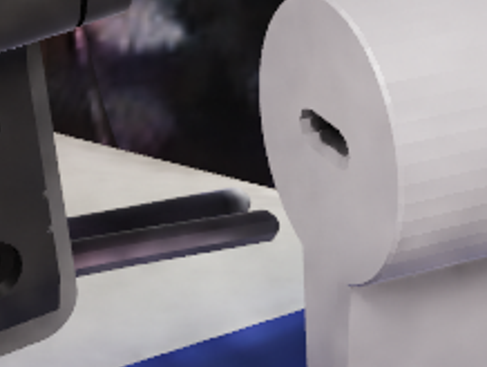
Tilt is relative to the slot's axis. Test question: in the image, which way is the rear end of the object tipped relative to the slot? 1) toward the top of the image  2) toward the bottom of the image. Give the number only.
1
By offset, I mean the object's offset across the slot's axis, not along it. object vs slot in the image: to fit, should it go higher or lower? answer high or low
high
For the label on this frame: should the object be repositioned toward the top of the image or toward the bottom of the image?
Top
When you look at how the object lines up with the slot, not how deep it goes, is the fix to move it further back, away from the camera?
No
